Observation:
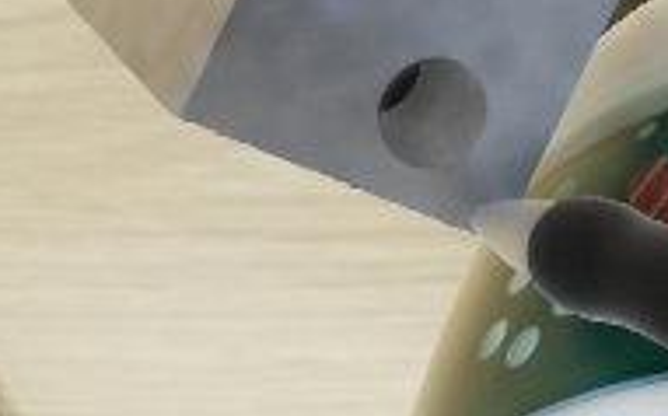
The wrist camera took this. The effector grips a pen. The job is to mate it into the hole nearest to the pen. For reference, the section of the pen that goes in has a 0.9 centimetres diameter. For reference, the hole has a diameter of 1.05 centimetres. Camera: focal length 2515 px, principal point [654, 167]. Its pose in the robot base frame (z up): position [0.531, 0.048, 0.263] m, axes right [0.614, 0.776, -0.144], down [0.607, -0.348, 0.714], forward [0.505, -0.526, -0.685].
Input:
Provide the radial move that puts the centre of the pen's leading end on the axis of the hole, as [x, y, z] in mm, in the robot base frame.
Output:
[-10.3, 2.9, -2.6]

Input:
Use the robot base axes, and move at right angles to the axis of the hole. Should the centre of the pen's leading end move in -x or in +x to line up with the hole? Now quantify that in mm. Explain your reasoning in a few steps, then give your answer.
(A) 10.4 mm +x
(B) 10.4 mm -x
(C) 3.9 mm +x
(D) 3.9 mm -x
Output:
Move right ≈ -4.1 mm, along [0.68, 0.54, -0.50]
Move down in the image ≈ -10.3 mm, along [0.74, -0.50, 0.46]
x: -4.1 × 0.68 + -10.3 × 0.74 = -10.4 mm
Answer: B

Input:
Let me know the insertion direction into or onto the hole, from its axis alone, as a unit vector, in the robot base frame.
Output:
[0.00, -0.67, -0.74]

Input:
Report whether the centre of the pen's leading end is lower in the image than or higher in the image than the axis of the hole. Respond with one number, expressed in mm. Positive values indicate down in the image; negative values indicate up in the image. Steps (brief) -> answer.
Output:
Leading end at [484, 219], hole at [433, 113]
Gap along the axis ≈ 1.5 mm
Pushed straight in, it lands at [478, 214]
Its miss has a component of 106.8 px down in the image
Scale that way ≈ 10.42 px/mm
Offset = 106.8 / 10.42 = 10.2 mm
Answer: +10.2

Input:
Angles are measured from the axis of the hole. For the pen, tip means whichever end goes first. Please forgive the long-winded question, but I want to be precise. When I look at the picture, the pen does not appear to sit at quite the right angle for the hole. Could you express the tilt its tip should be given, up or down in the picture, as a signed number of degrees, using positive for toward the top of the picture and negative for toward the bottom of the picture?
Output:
+9°

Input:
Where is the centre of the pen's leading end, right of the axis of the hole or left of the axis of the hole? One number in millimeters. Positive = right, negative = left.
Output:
+4.1

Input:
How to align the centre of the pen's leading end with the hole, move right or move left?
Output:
Left

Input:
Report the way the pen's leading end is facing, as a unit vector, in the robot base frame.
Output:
[0.05, -0.79, -0.61]
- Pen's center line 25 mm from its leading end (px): [614, 264]
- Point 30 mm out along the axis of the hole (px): [561, 216]
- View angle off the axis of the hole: 26°
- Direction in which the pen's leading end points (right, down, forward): [-0.49, -0.13, 0.86]
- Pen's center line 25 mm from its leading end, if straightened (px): [593, 313]
